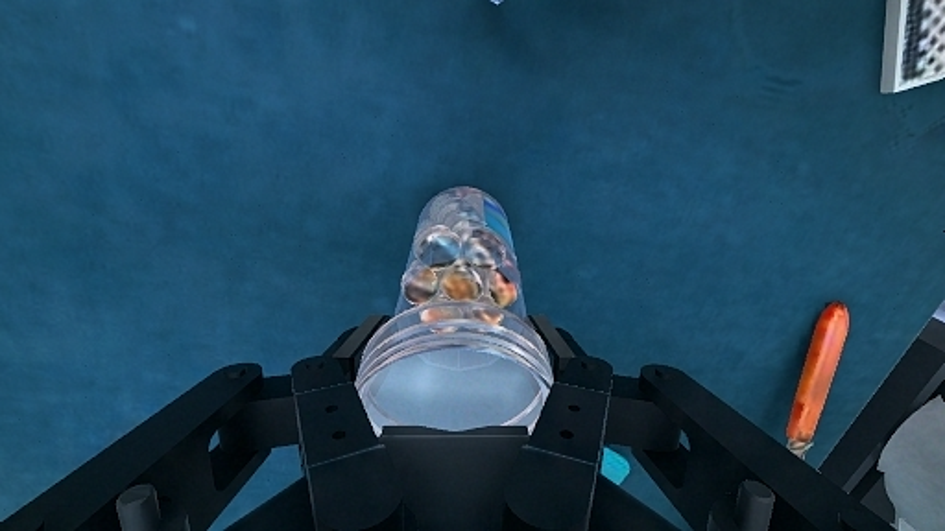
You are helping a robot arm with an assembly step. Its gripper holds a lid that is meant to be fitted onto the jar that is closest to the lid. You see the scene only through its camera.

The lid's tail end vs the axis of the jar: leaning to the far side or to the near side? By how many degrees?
9 degrees to the far side
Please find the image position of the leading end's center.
(456, 375)
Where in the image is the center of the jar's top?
(461, 316)
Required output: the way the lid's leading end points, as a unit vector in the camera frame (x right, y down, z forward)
[-0.04, -0.51, 0.86]
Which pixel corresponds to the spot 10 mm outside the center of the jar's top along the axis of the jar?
(461, 330)
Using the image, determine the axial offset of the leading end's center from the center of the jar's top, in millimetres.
34.2
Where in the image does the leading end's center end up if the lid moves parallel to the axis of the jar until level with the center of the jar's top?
(455, 318)
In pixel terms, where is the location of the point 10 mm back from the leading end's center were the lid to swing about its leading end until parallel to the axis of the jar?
(456, 398)
